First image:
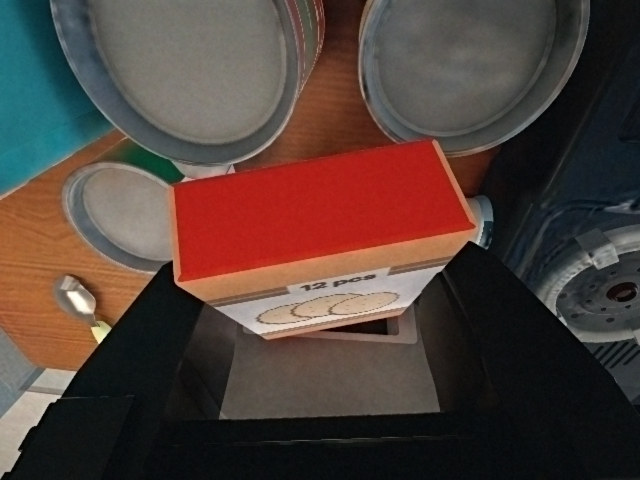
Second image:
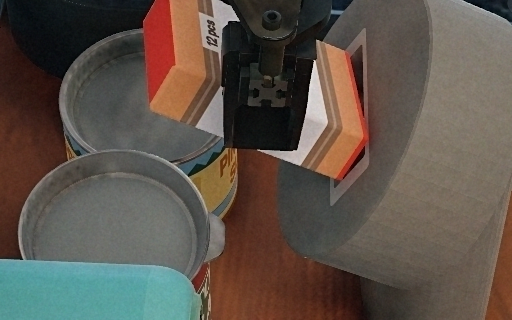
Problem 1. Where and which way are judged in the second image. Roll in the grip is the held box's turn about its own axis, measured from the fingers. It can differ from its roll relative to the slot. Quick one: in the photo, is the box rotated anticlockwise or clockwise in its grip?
It's rotated anticlockwise in its grip.
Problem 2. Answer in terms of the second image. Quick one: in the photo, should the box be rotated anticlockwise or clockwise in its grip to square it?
It should be rotated clockwise in its grip.
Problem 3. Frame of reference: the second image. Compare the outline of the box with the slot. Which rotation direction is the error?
Counterclockwise
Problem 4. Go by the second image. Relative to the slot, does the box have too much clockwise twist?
No.
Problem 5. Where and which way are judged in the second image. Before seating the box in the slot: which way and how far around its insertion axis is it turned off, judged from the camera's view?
counterclockwise 13.8°
